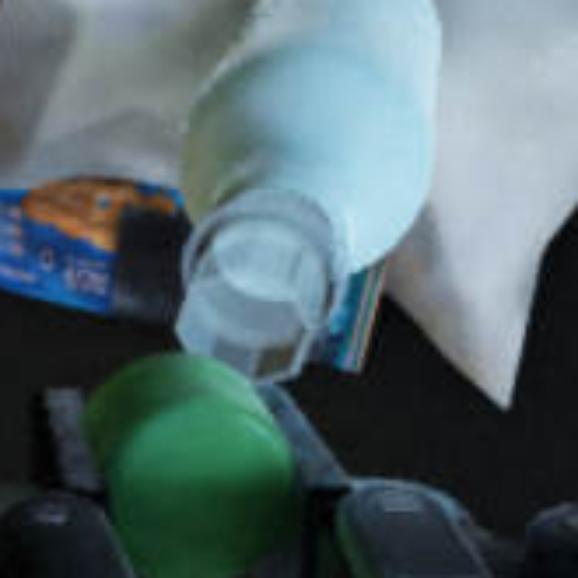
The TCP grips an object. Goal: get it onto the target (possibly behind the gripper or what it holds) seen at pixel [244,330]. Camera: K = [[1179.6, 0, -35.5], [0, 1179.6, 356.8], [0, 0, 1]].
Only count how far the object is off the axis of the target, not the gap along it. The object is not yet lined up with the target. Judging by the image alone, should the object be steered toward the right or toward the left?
Toward the right
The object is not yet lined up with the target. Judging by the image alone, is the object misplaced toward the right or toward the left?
Toward the left
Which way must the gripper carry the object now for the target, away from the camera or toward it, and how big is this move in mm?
Toward the camera, 5.7 mm.
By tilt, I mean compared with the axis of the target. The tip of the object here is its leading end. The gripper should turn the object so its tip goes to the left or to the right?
So the tip goes to the right.
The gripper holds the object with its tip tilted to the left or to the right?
The tip is tilted to the left.
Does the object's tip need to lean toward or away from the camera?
It needs to lean toward the camera.
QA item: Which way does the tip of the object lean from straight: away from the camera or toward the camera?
The tip leans 17° away from the camera.
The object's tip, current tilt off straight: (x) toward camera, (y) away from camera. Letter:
y
